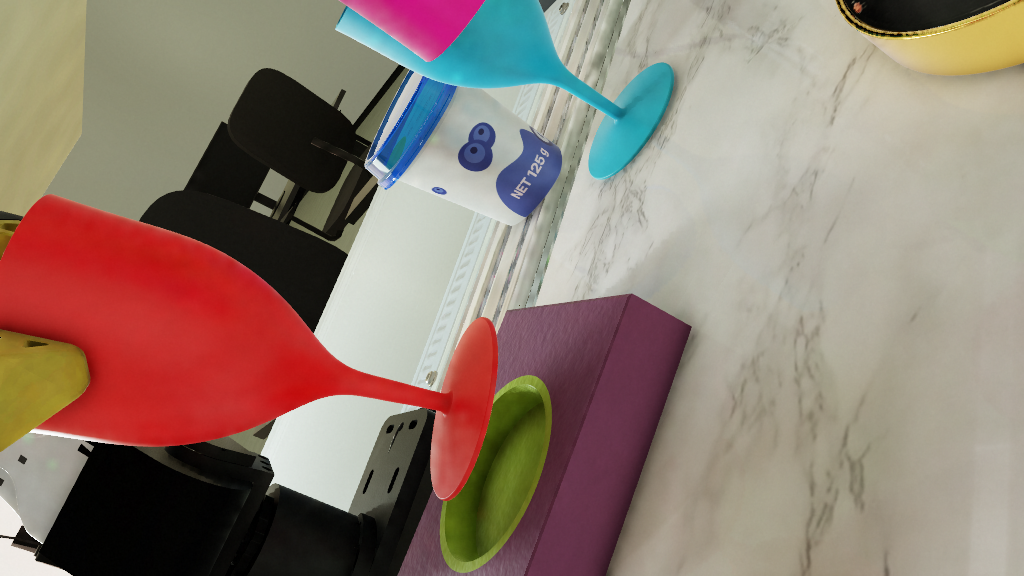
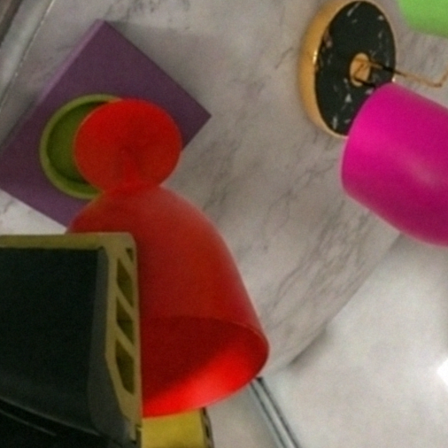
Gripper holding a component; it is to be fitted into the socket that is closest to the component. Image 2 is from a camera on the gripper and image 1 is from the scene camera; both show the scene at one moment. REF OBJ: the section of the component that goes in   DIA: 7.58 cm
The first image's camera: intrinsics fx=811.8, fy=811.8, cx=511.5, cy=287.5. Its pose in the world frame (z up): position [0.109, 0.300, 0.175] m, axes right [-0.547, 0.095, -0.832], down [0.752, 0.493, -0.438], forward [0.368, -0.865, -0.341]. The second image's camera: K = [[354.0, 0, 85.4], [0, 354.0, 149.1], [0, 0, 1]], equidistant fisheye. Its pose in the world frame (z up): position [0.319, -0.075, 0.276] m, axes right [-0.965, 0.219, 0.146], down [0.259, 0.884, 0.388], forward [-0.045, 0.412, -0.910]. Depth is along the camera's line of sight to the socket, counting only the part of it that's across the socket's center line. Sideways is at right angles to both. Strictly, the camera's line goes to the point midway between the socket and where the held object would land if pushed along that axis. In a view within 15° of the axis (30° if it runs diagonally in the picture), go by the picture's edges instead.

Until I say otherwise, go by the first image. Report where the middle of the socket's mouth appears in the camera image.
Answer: (492, 469)

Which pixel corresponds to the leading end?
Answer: (464, 407)

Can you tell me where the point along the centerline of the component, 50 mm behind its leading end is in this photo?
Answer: (345, 380)

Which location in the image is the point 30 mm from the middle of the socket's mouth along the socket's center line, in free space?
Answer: (431, 443)

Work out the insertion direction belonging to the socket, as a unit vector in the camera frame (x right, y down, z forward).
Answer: [0.83, 0.44, 0.34]

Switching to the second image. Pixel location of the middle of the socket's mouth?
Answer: (97, 149)

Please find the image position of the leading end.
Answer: (127, 150)

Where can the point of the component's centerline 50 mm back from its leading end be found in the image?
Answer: (132, 190)

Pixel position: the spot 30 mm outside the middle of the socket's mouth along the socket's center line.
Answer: (104, 166)

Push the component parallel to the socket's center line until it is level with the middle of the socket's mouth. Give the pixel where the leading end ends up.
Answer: (119, 137)

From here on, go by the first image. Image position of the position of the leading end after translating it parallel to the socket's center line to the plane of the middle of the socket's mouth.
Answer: (515, 430)

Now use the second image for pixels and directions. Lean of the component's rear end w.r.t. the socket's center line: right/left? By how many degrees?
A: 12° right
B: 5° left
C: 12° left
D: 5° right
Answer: C

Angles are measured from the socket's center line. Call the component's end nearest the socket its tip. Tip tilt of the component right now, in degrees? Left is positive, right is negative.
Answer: -12°

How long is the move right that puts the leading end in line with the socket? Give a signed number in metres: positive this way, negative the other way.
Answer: -0.0197

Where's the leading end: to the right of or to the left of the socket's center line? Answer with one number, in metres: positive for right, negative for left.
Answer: +0.0197

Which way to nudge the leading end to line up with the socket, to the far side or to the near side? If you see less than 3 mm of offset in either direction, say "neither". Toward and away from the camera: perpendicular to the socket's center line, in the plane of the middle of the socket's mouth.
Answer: neither

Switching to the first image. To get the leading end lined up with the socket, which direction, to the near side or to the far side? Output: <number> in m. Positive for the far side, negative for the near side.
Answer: +0.0062

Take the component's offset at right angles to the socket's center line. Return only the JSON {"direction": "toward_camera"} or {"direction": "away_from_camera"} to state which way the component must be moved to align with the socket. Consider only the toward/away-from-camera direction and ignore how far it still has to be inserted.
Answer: {"direction": "away_from_camera"}
